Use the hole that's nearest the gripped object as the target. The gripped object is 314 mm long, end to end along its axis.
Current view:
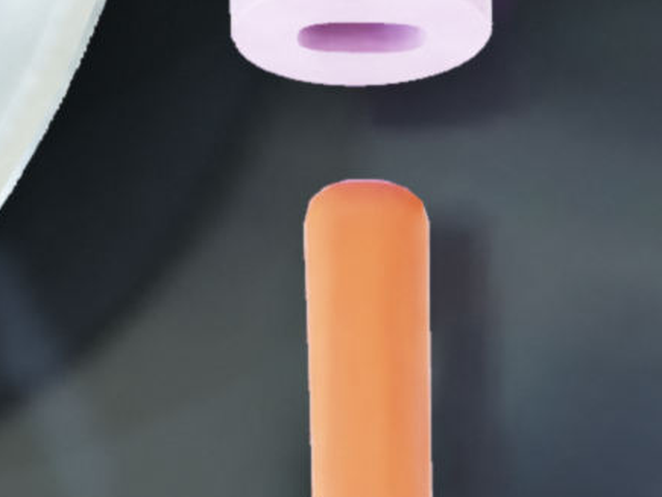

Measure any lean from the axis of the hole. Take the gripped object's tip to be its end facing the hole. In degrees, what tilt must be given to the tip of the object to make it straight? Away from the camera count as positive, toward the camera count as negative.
-10°
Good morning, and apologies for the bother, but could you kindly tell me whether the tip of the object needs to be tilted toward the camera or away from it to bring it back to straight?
Toward
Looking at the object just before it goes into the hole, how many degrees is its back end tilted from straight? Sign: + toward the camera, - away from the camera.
+10°
